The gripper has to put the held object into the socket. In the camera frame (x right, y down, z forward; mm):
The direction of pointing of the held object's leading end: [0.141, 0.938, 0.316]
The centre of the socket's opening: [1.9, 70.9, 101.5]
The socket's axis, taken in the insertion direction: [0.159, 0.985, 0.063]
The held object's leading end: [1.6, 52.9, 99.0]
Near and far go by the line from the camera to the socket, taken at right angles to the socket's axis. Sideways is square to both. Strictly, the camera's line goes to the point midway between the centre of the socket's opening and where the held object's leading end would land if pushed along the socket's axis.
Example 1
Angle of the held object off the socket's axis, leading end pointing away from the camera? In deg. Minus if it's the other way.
15
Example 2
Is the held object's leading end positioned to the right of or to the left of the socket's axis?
right
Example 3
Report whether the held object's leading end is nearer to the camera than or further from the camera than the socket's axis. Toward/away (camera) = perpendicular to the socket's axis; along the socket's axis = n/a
nearer
